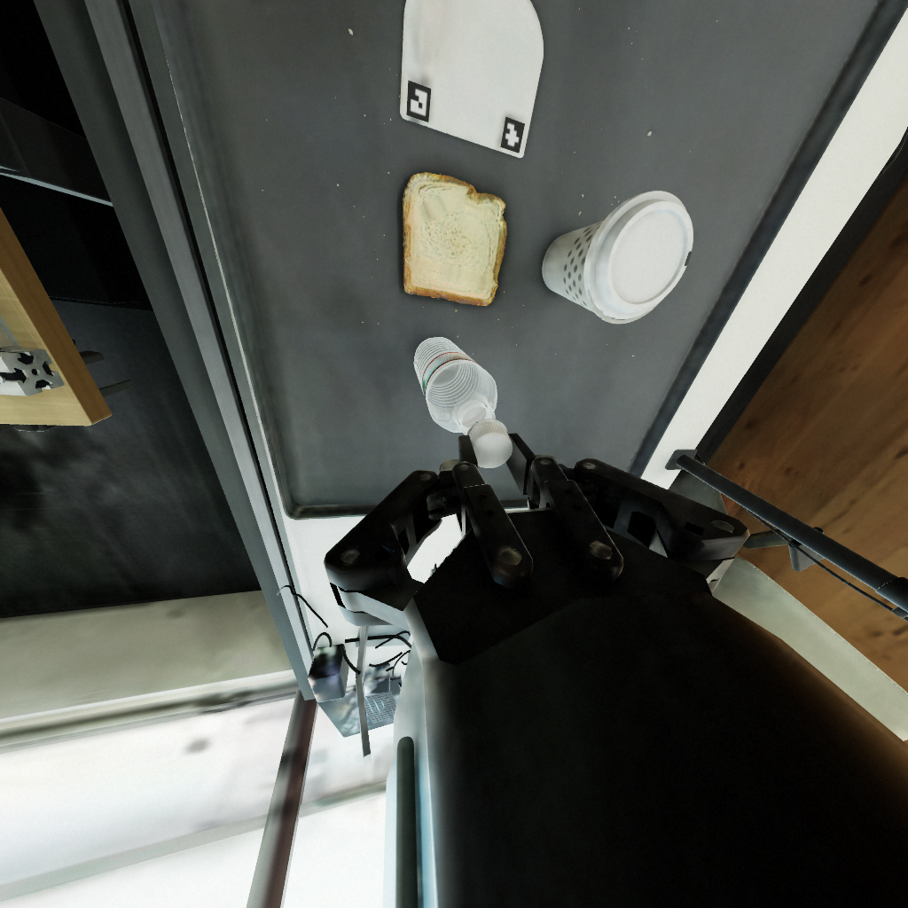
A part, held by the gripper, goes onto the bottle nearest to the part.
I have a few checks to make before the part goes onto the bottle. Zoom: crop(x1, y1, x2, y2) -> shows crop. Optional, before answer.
crop(430, 390, 530, 490)
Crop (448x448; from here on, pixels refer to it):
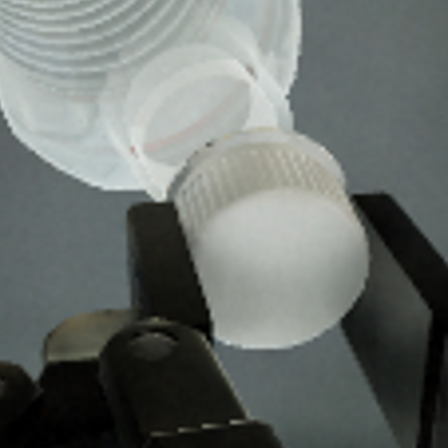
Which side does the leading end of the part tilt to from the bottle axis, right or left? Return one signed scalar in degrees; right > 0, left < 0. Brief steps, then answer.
Leading end at [252, 212]
10 mm back along its center line: [266, 250]
If it were straight, that would be at [274, 247]
The difference has a component of 7.3 px left
At about 7.12 px/mm, that's 7.3 / 7.12 = 1.0 mm
Its tail end leans asin(1.0 / 10) = 6° that way, so its leading end points right
Final answer: 6
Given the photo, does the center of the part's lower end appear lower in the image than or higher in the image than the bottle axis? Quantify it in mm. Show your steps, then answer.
Leading end at [252, 212], bottle at [210, 141]
Gap along the axis ≈ 21.5 mm
Pushed straight on, it lands at [212, 148]
Its miss has a component of 7.0 px down in the image
Scale that way ≈ 5.82 px/mm
Offset = 7.0 / 5.82 = 1.2 mm
Final answer: Lower, 1.2 mm
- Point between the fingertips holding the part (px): [255, 258]
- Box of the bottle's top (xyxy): [141, 75, 278, 204]
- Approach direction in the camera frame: [-0.19, -0.52, 0.83]
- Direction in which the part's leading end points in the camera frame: [-0.09, -0.56, 0.83]
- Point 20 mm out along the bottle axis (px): [248, 200]
